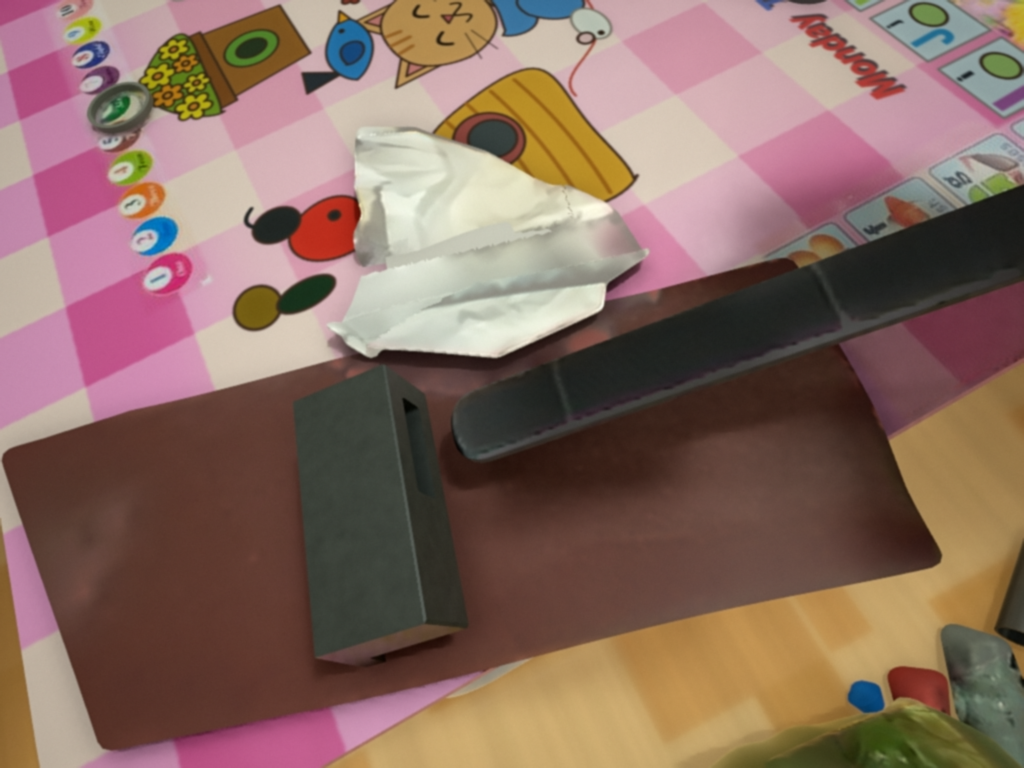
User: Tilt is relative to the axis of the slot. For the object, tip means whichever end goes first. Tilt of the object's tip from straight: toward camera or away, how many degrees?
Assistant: Away, 4.3°
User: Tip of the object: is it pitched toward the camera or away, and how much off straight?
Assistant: Away, 4.3°
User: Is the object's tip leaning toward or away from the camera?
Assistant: It's leaning away from the camera.
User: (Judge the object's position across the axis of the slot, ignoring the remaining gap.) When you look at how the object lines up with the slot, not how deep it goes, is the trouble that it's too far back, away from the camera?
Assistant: Yes
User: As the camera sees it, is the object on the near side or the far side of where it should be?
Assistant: the far side
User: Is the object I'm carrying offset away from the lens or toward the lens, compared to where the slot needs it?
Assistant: It's offset away from the lens.
